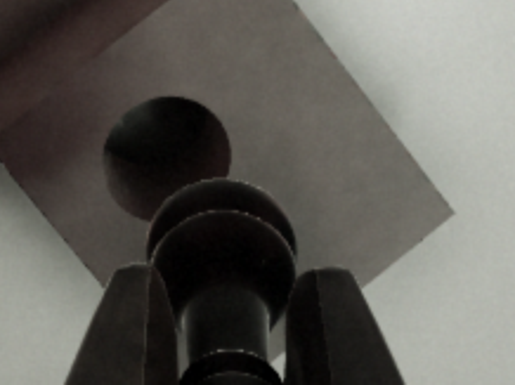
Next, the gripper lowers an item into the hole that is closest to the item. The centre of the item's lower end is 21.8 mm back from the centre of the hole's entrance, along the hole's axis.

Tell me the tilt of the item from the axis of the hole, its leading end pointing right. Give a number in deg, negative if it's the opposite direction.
+11

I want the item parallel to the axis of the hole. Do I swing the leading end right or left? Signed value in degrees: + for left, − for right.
+11

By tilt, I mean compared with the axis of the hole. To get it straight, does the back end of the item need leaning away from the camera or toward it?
Toward the camera

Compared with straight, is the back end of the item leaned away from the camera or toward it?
Away from the camera

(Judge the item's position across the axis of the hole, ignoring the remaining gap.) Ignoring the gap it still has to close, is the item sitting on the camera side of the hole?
Yes

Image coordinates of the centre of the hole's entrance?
[166, 160]

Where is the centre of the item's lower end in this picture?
[220, 240]

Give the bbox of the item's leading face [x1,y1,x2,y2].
[146, 176, 294, 302]

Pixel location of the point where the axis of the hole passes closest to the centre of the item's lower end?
[203, 271]

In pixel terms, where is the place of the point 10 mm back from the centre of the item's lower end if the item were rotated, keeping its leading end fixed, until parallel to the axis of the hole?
[244, 305]

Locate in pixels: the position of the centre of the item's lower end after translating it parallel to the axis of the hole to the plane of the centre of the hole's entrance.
[181, 134]
